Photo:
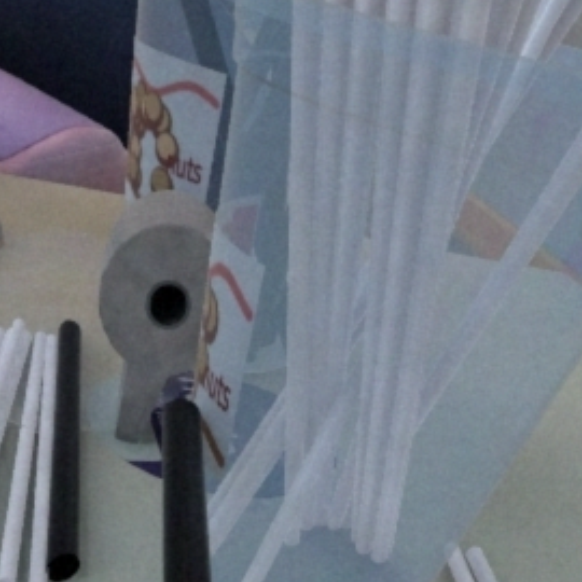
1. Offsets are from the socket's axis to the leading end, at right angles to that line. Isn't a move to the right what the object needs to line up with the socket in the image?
No

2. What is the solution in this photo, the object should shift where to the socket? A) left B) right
A

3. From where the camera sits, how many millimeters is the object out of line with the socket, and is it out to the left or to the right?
3 mm, to the right

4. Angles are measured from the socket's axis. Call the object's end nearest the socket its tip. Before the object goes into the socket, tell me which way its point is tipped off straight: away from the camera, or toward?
Toward
